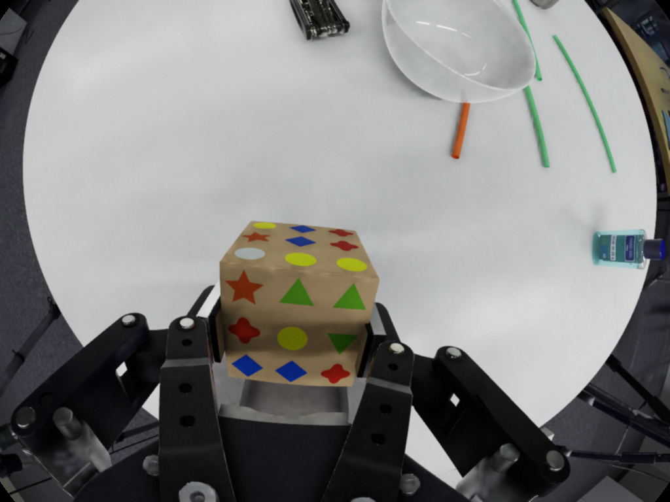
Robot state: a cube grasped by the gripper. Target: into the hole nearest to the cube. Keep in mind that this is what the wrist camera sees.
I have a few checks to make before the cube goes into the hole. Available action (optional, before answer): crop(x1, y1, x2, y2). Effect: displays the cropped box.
crop(140, 180, 430, 470)
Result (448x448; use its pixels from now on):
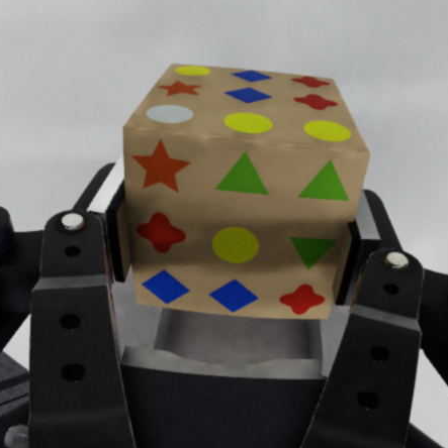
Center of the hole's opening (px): (241, 304)
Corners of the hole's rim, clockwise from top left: (177, 244), (313, 255), (325, 373), (150, 360)
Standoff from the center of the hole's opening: 25.7 mm
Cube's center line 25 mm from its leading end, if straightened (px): (242, 196)
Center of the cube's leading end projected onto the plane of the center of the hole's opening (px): (235, 304)

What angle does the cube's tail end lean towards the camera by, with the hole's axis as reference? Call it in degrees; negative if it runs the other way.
-5

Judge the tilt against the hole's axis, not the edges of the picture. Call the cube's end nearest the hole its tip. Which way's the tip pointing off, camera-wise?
Toward the camera.

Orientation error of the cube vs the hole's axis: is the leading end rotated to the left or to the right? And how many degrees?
Right, 1°

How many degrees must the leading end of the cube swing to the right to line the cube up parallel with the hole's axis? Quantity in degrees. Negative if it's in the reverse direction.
-1
